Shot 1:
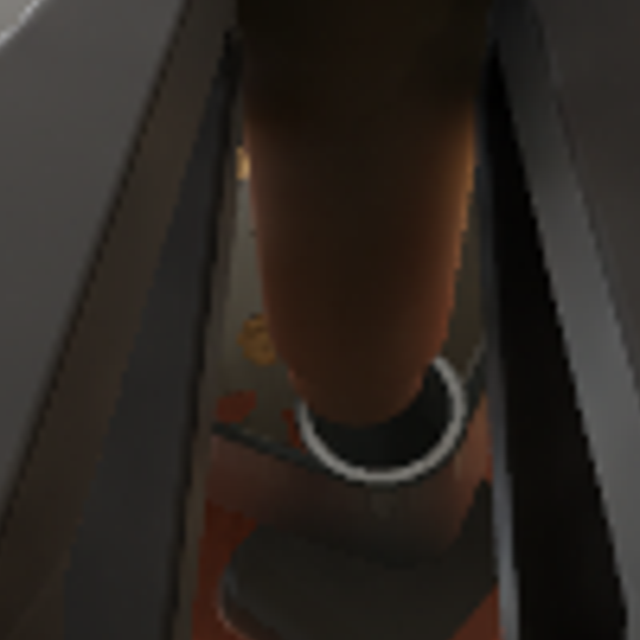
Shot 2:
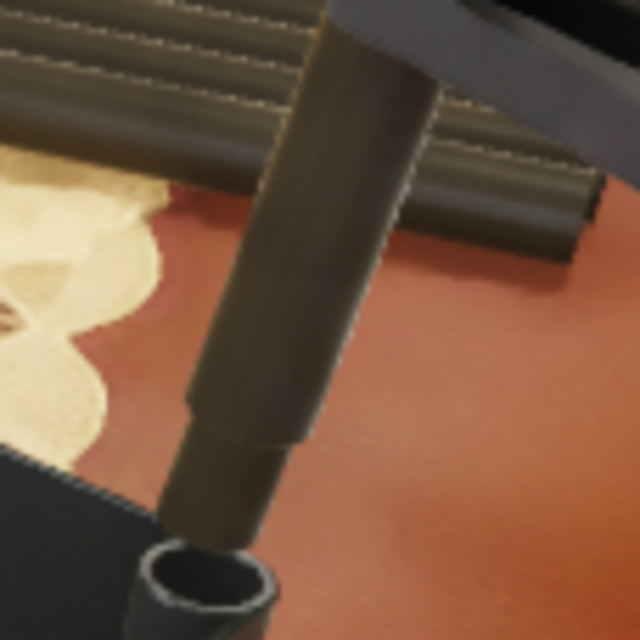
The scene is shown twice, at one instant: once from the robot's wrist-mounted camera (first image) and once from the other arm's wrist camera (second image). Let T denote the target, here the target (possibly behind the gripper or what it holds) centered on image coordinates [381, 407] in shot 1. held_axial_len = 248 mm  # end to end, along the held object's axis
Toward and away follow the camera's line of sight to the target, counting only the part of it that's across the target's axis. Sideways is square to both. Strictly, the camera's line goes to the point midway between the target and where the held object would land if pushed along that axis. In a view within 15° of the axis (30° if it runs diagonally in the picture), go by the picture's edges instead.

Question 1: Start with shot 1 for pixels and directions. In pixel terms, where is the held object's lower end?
(356, 364)
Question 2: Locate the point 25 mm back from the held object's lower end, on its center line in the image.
(357, 285)
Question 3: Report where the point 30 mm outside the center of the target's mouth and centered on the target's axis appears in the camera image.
(362, 292)
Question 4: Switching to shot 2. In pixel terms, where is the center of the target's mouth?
(207, 576)
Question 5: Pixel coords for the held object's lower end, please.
(205, 527)
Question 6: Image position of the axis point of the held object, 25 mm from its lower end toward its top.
(267, 361)
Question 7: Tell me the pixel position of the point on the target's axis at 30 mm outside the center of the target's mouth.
(255, 381)
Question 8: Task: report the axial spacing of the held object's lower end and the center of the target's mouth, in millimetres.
8.4
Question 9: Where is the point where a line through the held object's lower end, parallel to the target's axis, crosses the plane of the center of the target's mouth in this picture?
(192, 581)
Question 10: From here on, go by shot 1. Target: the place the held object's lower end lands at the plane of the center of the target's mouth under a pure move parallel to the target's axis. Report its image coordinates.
(361, 394)
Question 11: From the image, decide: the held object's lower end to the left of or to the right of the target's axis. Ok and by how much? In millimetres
1.7 mm left
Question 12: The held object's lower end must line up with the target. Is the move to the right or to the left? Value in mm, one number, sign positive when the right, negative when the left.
1.7
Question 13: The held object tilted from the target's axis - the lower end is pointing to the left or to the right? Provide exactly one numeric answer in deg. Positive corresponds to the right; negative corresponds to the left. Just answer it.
-3
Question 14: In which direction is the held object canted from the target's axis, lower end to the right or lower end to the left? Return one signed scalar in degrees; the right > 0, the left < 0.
-3
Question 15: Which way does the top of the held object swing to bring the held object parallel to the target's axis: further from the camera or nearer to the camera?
Further
